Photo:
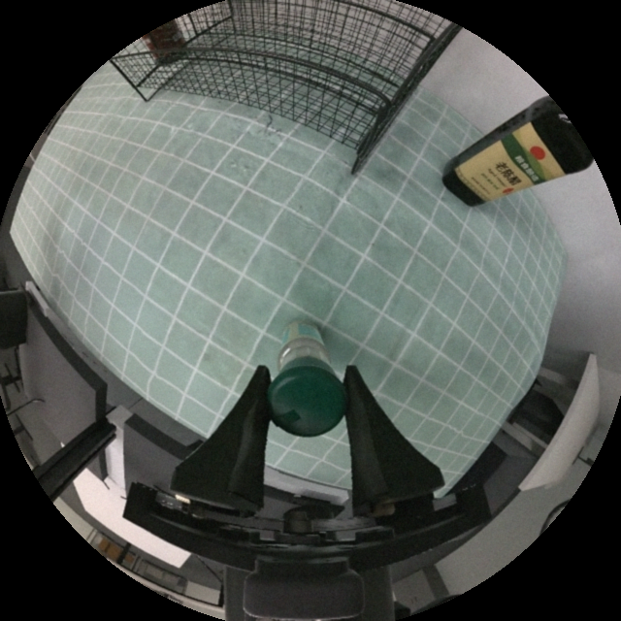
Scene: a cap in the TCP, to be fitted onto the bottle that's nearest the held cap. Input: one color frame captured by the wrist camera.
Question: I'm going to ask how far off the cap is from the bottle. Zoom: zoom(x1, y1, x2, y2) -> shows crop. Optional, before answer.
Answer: zoom(250, 320, 360, 430)
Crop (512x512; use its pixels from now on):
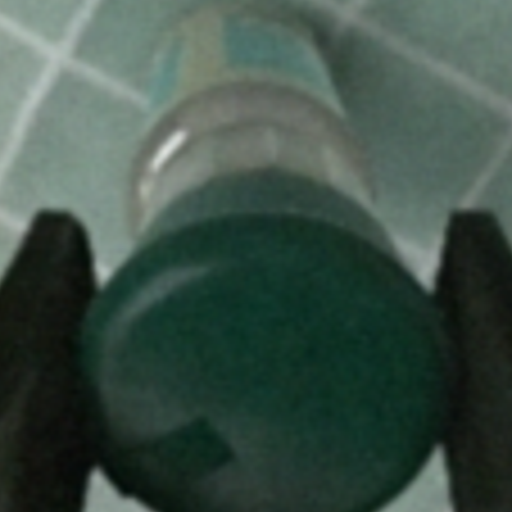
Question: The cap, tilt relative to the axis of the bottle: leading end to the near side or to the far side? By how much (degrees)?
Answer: Far side, 1.8°
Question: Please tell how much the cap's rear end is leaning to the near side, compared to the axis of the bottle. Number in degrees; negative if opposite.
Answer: 1.8
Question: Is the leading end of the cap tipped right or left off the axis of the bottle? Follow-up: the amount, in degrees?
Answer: Right, 4.9°
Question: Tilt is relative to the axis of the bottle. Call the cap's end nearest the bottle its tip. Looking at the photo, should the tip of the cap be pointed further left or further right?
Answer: It should be pointed further left.
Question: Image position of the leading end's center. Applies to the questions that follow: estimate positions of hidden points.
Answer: (265, 307)
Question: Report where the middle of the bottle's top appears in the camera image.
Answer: (262, 275)
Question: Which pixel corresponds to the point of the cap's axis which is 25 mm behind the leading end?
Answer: (255, 417)
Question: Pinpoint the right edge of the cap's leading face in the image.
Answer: (411, 293)
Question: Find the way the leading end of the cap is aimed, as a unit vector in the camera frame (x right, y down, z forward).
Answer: [0.02, -0.09, 1.00]
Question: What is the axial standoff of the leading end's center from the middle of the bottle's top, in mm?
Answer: 8.9 mm
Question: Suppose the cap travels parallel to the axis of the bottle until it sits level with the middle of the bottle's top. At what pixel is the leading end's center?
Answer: (262, 275)
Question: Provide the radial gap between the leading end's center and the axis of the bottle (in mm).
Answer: 0.1 mm
